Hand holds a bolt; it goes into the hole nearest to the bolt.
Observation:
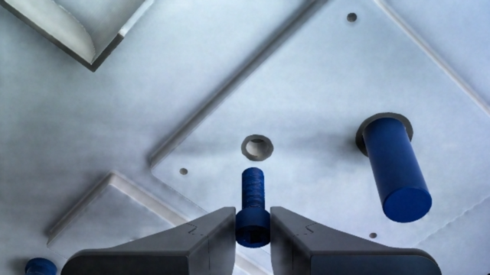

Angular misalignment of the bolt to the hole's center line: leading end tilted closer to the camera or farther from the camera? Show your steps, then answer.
If it were straight, the bolt would be seen about 38° from end-on
It's seen about 47° from end-on
Its tail end leans 47 - 38 = 9° farther from the camera, so its leading end points closer to the camera
Answer: closer
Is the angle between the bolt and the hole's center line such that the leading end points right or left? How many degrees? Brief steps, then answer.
Leading end at x=252, y=175
20 mm back along its center line: x=253, y=217
If it were straight, that would be at x=252, y=211
The difference has a component of 0.4 px right
At about 2.93 px/mm, that's 0.4 / 2.93 = 0.1 mm
Its tail end leans asin(0.1 / 20) = 0° that way
Answer: 0°
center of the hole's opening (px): x=257, y=148
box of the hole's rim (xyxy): [246, 138, 268, 157]
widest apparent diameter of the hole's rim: 22 px
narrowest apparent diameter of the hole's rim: 18 px
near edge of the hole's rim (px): x=257, y=138
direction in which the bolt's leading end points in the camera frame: [0.01, -0.68, 0.73]
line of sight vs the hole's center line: 35°
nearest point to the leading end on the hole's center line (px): x=257, y=174
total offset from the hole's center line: 1.7 mm
